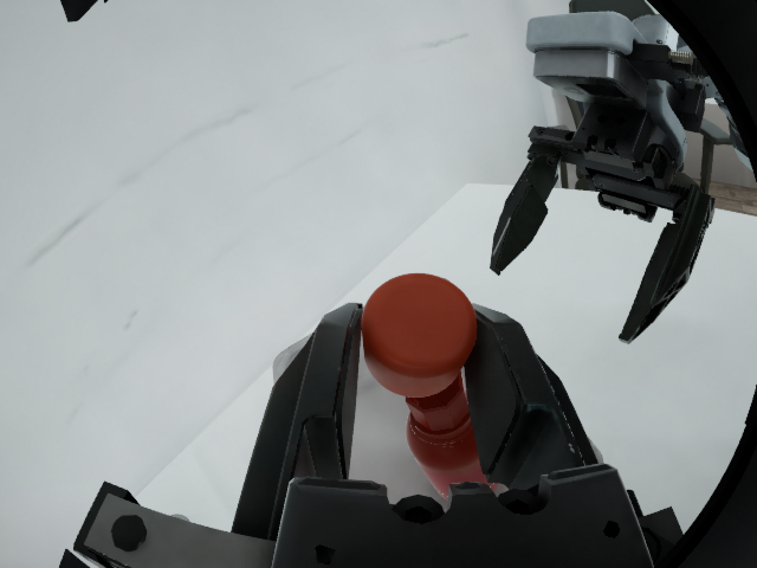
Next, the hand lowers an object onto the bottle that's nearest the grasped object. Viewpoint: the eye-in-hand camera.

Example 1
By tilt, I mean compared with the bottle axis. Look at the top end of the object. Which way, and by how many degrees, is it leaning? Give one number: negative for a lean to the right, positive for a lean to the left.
-14°

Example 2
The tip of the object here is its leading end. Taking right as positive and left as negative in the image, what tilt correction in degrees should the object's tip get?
14°

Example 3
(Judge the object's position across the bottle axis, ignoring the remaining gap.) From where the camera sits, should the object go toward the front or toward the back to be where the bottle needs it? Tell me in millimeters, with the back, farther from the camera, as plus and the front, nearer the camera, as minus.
+12 mm

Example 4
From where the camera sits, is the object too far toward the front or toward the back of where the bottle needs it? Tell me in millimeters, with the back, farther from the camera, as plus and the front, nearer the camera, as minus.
-12 mm

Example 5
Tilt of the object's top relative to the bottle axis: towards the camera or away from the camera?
towards

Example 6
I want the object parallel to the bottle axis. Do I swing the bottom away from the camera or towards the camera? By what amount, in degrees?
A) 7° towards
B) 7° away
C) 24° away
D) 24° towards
D
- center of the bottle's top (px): [433, 385]
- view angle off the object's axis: 25°
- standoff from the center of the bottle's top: 36 mm
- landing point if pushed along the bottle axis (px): [440, 410]
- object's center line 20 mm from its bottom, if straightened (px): [393, 301]
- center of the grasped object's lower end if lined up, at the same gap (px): [408, 323]
